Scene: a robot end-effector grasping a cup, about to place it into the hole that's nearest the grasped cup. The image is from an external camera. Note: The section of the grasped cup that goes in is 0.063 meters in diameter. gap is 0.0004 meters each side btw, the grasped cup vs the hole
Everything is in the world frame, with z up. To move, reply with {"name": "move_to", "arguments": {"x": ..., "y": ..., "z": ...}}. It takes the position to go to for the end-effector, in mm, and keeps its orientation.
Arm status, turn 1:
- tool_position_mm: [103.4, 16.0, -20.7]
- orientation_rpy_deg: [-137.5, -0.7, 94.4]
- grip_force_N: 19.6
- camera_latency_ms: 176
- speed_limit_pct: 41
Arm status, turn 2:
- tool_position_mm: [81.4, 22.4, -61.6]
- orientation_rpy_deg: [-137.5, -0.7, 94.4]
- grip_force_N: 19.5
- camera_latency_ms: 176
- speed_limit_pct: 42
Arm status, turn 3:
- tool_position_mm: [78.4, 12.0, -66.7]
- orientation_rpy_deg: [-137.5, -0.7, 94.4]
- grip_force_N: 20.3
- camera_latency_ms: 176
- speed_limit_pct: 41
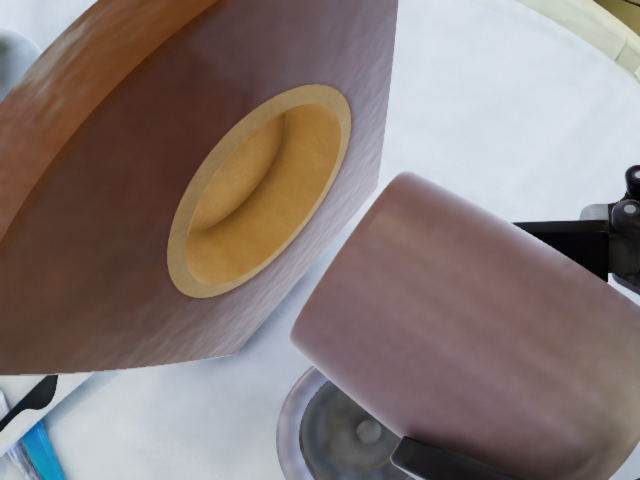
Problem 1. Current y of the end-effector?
12.0 mm
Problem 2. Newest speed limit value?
41%
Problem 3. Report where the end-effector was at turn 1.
[103.4, 16.0, -20.7]
